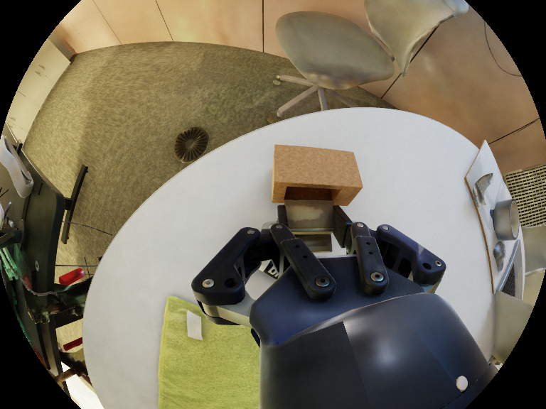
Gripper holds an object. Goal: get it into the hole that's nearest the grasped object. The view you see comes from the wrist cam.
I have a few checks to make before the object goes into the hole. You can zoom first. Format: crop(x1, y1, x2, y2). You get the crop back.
crop(250, 170, 360, 280)
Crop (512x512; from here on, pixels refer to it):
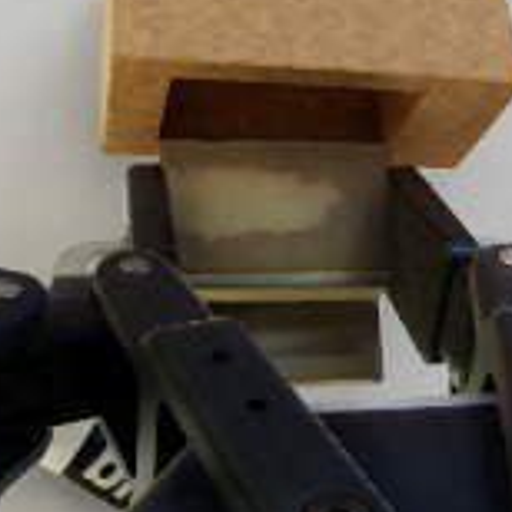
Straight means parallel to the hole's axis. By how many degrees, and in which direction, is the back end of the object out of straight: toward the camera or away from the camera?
5°, away from the camera
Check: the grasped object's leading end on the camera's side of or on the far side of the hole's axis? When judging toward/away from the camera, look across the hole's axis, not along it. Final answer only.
Far side
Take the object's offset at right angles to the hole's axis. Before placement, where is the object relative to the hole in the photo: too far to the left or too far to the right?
It's too far to the left.
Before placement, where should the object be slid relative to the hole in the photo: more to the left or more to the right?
It should be slid more to the right.
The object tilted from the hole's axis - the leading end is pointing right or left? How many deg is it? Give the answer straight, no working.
0°
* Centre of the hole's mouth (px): (287, 116)
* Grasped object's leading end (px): (268, 159)
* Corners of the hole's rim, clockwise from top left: (170, 77), (425, 92), (385, 151), (156, 140)
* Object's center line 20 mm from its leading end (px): (275, 259)
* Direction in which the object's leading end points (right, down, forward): [0.00, -0.92, 0.38]
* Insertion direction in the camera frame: [0.02, -0.89, 0.46]
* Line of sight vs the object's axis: 68°
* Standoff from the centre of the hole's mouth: 3 mm
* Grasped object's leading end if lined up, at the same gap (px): (289, 133)
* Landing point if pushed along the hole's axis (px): (267, 142)
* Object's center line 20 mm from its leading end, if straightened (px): (274, 256)
